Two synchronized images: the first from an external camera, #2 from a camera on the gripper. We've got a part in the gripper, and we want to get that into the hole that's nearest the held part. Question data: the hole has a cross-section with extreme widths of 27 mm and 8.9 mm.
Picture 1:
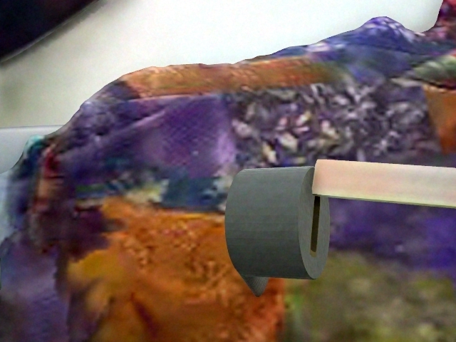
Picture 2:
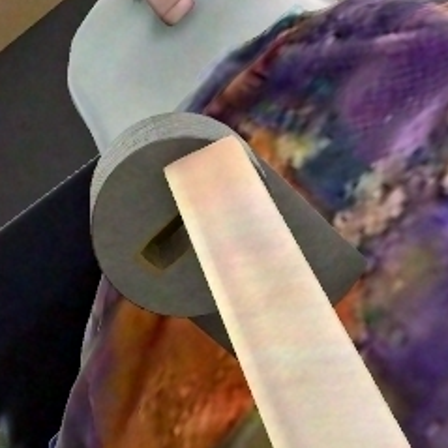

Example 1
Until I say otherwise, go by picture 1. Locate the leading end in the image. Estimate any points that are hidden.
(313, 176)
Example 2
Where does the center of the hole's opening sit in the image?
(315, 222)
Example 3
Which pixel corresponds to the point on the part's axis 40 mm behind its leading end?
(409, 184)
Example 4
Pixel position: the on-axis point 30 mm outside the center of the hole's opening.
(384, 222)
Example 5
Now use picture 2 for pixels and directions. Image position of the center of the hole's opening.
(186, 228)
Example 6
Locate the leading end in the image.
(200, 153)
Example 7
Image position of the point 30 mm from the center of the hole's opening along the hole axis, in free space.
(196, 262)
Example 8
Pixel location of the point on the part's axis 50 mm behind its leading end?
(238, 233)
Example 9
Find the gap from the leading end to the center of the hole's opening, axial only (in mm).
1.0 mm
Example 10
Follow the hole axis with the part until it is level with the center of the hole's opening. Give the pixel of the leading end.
(200, 152)
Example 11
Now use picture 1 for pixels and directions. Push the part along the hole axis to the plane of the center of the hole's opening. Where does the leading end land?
(310, 176)
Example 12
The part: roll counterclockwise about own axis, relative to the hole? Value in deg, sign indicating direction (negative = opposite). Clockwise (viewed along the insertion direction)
-20
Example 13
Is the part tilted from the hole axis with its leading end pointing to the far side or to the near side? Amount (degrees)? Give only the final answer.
near side, 9°
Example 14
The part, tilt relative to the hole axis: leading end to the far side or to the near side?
near side
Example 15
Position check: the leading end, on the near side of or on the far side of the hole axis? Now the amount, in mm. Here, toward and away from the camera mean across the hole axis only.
near side, 5.7 mm
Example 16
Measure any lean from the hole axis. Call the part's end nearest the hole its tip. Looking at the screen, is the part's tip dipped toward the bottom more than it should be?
No
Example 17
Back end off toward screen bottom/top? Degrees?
Toward screen bottom, 6°
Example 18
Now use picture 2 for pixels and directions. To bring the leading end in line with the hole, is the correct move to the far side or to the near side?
far side
